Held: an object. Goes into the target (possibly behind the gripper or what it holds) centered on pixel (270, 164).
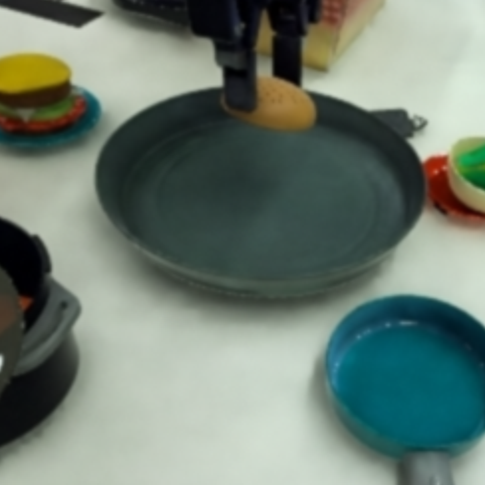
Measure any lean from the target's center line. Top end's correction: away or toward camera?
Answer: toward

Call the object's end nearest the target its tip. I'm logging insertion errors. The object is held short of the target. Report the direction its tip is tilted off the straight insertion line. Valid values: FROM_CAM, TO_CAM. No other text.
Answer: TO_CAM

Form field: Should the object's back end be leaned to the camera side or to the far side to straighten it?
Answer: The back end should be leaned 11° to the camera side.

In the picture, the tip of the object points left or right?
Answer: left

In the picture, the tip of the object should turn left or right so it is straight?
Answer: right

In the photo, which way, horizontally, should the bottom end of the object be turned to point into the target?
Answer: Right
